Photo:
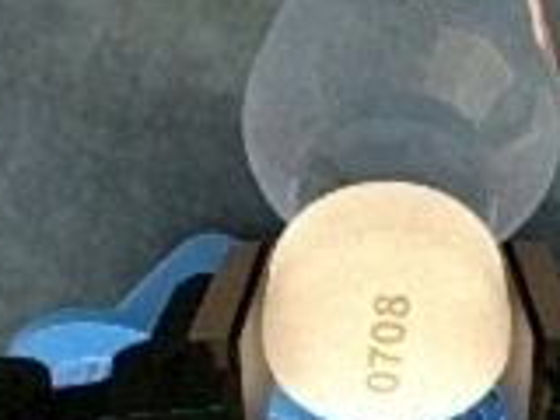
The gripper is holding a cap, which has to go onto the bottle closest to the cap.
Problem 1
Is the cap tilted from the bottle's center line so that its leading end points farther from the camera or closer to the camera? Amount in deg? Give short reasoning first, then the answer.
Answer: If it were straight, the cap would be seen about 38° from end-on
It's seen about 35° from end-on
Its rear end leans 38 - 35 = 3° closer to the camera, so its leading end points farther from the camera
Answer: 3° farther

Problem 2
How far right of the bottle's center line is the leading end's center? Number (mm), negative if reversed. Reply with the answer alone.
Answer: 0.5

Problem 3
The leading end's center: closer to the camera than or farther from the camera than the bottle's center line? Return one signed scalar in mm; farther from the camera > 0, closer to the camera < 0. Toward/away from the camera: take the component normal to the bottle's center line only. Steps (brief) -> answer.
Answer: Leading end at (386, 278), bottle at (388, 238)
Gap along the axis ≈ 4.2 mm
Pushed straight on, it lands at (388, 262)
Its miss has a component of 23.6 px farther from the camera
Scale that way ≈ 5.15 px/mm
Offset = 23.6 / 5.15 = 4.6 mm
Answer: 4.6
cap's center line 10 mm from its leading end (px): (386, 317)
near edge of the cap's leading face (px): (398, 177)
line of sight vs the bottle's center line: 36°
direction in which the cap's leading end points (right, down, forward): [-0.01, -0.53, 0.85]
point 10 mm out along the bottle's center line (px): (383, 277)
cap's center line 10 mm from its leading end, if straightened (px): (381, 319)
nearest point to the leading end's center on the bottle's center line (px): (386, 254)
